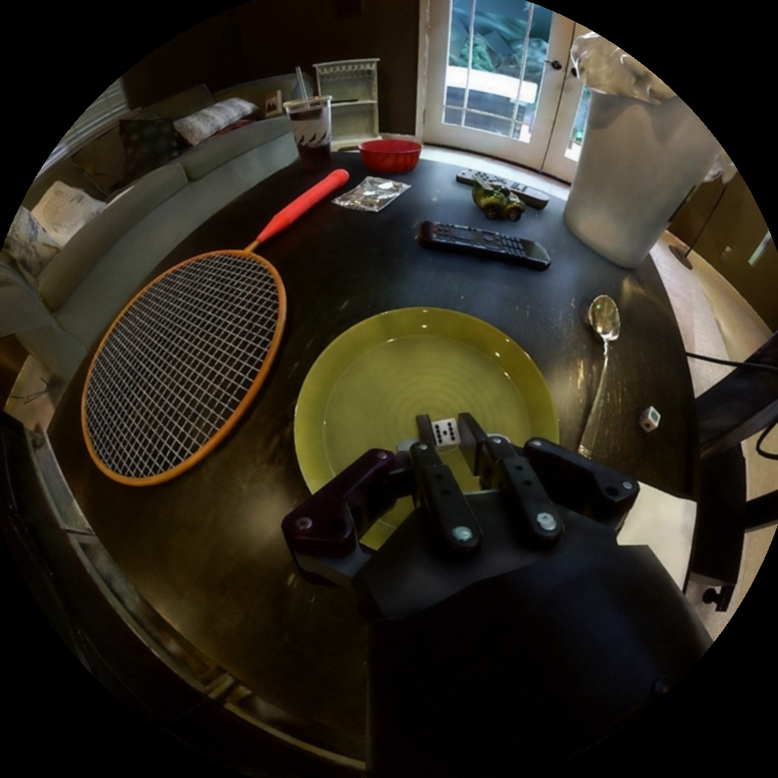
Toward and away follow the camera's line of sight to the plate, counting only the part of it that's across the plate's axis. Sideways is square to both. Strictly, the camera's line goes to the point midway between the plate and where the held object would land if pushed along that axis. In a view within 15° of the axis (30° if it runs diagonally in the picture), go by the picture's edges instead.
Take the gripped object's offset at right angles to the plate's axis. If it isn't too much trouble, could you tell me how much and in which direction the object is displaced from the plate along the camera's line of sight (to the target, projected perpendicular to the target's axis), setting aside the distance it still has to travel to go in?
15.3 mm toward the camera

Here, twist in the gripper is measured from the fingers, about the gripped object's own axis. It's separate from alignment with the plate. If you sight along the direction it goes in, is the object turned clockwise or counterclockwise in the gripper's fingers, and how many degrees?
Counterclockwise, 8 degrees

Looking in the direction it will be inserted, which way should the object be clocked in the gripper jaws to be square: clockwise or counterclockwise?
Clockwise

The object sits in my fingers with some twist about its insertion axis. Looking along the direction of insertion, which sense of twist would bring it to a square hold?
Clockwise

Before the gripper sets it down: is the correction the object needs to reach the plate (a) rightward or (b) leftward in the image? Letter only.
b

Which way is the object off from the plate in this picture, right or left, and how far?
Right, 11.1 mm

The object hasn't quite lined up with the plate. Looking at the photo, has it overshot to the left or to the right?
It has overshot to the right.
